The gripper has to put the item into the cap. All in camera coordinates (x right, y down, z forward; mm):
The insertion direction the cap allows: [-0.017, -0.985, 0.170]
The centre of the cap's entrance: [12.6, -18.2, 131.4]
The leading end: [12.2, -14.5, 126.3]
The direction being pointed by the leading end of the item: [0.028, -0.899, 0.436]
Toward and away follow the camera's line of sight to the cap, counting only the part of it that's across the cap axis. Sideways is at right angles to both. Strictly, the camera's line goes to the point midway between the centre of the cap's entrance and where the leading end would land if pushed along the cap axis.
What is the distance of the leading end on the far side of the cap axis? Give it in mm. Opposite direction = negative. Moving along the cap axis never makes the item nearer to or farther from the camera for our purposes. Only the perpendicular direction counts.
-4.4

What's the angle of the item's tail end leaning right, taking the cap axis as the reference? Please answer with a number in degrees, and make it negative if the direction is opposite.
-1

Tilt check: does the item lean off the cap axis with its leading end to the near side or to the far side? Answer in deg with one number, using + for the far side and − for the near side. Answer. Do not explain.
16
